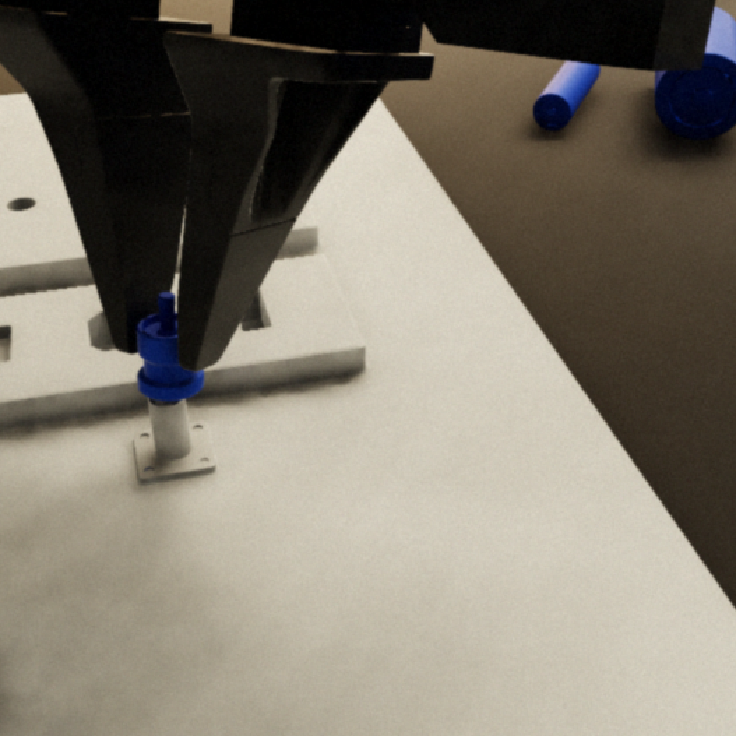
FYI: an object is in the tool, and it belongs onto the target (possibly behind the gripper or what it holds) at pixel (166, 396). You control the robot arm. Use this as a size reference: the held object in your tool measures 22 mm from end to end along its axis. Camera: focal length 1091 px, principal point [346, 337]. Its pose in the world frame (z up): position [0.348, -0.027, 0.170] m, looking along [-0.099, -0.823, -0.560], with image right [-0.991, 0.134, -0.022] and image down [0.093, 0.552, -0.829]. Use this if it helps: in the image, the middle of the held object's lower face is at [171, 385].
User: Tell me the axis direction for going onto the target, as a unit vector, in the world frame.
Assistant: [0.00, 0.00, -1.00]
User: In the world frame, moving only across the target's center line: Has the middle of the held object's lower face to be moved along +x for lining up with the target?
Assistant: yes
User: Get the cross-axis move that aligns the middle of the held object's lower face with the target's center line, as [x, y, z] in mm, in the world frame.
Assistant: [1.5, -0.8, 0.0]
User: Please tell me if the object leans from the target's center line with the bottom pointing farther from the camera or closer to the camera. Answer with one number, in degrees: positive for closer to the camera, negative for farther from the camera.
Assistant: 6
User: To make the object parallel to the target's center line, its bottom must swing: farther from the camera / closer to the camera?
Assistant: farther
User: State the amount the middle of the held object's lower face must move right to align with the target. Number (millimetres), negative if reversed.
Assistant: -1.4
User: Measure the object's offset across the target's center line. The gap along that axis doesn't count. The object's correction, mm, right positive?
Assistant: -1.4 mm
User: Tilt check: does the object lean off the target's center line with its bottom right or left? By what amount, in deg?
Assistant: 4° left
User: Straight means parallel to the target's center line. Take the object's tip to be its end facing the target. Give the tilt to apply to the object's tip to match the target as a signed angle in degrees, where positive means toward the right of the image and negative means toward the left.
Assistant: +4°
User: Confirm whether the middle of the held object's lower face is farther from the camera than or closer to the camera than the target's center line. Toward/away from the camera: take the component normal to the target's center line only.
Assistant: closer
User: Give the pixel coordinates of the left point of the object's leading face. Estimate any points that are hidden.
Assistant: [137, 388]
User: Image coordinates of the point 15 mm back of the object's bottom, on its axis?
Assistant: [167, 324]
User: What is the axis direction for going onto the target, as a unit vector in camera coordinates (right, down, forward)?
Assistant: [0.02, 0.83, 0.56]
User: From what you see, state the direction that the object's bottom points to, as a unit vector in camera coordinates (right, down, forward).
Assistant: [-0.03, 0.89, 0.46]
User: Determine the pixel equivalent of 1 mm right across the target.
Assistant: 4.6
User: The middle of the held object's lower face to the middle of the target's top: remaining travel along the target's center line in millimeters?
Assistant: 3.4 mm
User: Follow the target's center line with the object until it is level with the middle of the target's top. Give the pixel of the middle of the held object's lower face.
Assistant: [172, 397]
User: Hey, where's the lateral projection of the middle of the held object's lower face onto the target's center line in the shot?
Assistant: [164, 383]
